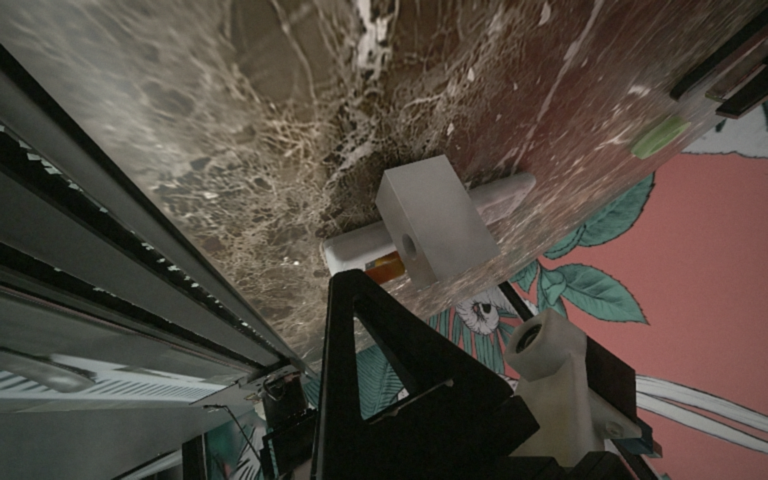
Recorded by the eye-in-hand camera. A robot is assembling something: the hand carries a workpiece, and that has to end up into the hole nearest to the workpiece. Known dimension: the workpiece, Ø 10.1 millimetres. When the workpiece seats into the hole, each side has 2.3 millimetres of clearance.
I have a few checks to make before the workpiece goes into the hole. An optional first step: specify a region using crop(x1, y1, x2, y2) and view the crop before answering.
crop(340, 220, 440, 320)
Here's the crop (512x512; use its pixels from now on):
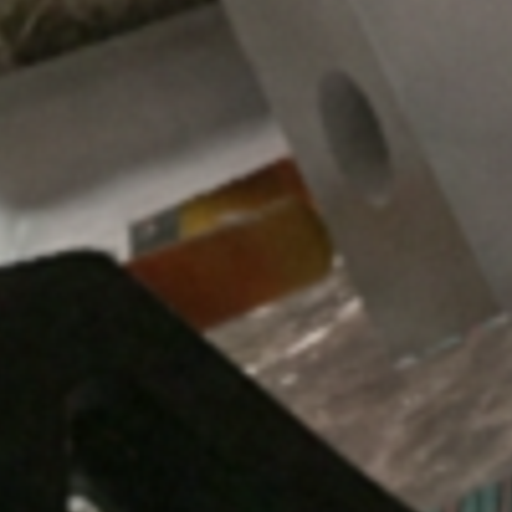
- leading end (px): [314, 235]
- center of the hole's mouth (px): [353, 137]
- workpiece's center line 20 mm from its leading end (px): [166, 296]
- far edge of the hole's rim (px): [330, 149]
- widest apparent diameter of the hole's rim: 147 px
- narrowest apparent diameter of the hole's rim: 55 px
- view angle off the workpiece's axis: 57 degrees
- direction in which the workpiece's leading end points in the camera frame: [0.81, -0.26, 0.52]
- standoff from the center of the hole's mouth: 1.7 mm
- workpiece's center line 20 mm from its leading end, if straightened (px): [152, 301]
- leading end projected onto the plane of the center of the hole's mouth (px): [327, 230]
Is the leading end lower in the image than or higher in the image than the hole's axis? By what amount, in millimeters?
lower, 8.2 mm
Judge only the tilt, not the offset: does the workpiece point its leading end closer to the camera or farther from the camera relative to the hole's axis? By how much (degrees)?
farther, 14 degrees
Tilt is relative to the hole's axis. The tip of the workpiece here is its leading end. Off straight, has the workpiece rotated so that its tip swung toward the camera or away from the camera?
Away from the camera
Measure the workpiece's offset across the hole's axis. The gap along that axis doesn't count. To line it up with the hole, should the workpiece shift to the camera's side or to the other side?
the camera's side
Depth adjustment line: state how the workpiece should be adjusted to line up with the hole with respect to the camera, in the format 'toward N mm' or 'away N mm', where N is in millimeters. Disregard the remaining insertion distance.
toward 17.6 mm
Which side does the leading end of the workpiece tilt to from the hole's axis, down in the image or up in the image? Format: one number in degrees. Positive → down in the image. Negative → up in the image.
0
